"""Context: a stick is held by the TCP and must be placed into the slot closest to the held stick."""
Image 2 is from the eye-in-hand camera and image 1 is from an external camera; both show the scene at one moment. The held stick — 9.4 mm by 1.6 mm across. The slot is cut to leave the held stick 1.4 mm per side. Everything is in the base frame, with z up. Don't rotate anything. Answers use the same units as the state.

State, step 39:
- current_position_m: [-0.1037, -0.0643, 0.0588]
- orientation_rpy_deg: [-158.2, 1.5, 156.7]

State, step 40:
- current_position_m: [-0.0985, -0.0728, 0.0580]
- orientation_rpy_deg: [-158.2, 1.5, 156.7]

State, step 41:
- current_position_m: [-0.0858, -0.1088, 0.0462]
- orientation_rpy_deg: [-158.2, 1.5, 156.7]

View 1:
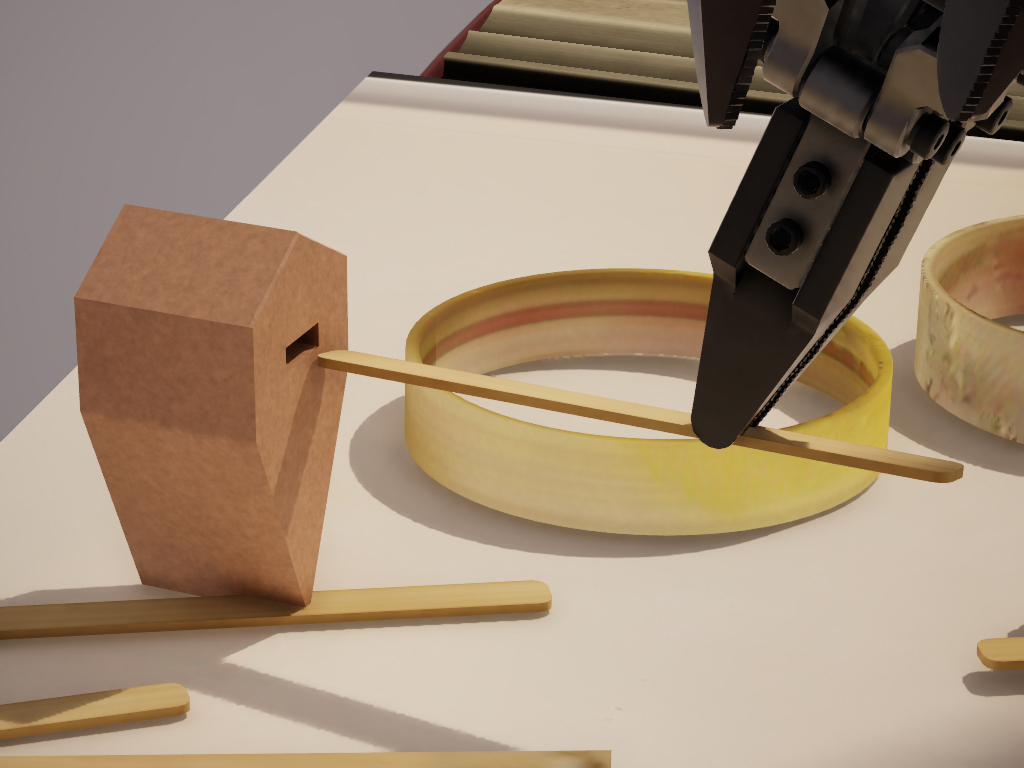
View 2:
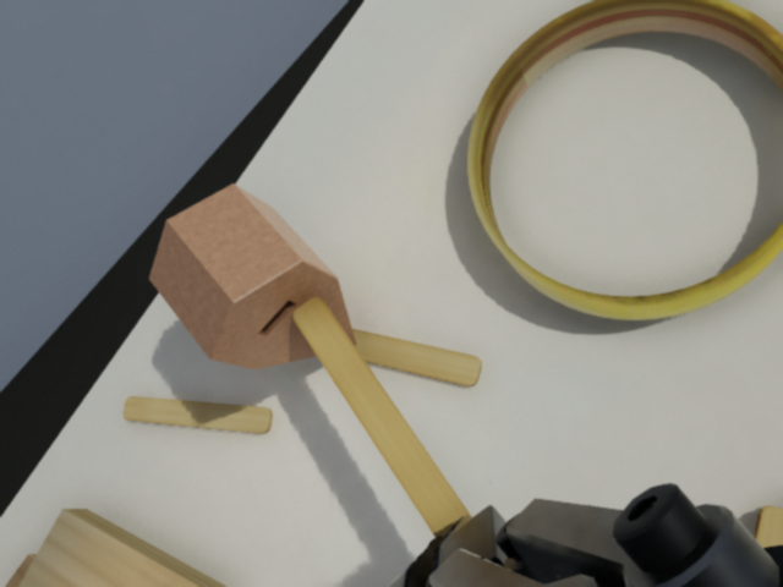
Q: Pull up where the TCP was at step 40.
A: [-0.0985, -0.0728, 0.0580]
